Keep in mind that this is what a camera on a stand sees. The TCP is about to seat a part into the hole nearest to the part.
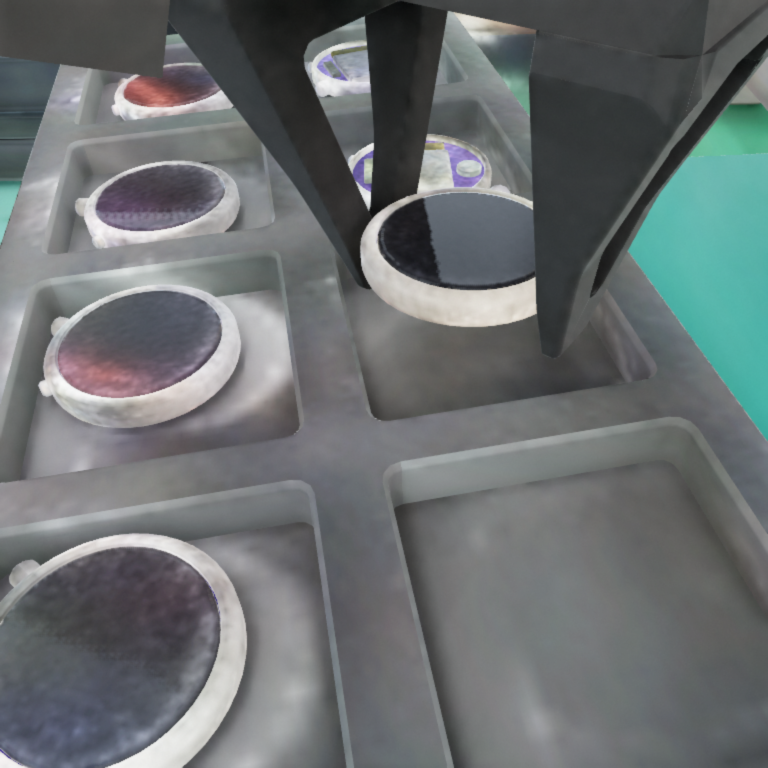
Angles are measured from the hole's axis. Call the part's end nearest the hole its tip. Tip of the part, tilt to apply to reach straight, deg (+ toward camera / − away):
-2°
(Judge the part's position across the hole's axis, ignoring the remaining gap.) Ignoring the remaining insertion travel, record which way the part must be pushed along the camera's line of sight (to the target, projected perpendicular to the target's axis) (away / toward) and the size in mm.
Away, 4.9 mm
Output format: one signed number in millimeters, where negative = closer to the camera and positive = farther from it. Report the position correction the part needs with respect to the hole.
4.9
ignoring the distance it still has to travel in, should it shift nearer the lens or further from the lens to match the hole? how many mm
further from the lens, 4.9 mm
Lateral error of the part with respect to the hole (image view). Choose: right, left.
Left
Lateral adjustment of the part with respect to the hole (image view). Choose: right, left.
Right
